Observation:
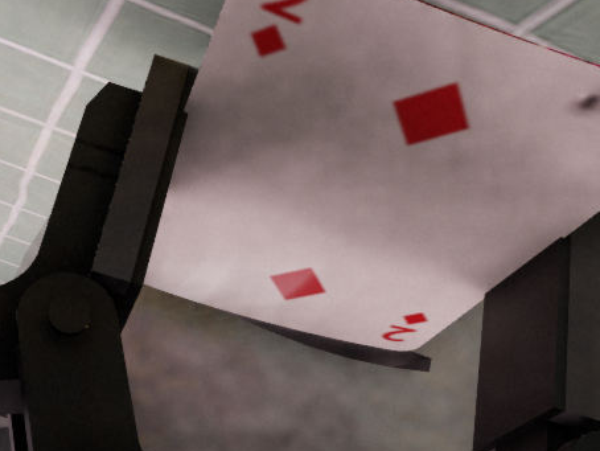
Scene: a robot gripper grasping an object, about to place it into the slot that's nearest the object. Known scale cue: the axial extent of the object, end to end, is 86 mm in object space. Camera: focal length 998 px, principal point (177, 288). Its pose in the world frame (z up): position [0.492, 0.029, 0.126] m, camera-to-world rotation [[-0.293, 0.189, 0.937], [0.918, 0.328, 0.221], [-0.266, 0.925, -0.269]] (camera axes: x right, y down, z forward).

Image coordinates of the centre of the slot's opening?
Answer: (295, 326)
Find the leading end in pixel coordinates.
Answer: (268, 318)
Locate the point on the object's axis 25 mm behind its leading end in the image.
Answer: (311, 262)
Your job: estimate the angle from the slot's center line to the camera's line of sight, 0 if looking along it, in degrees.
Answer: 25
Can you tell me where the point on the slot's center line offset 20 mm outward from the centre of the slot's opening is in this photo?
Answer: (340, 308)
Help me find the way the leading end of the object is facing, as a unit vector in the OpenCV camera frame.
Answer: [-0.20, 0.39, 0.90]
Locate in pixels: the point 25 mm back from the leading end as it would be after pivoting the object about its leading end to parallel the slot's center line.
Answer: (326, 293)
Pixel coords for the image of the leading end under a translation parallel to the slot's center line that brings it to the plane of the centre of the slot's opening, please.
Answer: (251, 325)
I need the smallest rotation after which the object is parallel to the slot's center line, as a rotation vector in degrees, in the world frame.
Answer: [0, 10, -8]
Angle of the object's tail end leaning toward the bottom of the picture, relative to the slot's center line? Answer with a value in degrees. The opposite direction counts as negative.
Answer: -13
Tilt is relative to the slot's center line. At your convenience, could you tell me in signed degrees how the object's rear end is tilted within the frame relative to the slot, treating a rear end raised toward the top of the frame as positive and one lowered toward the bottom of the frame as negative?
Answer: +13°
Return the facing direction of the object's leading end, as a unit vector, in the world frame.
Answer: [0.97, 0.14, 0.18]
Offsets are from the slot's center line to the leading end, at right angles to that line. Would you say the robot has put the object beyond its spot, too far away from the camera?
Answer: No
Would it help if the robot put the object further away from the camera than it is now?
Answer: Yes
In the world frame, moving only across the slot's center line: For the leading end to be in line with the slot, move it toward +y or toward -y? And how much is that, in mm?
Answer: 8.8 mm +y
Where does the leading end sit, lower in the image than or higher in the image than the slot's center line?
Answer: higher
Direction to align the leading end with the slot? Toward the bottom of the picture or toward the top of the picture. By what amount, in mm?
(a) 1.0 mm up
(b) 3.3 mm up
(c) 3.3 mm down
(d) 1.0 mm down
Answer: c
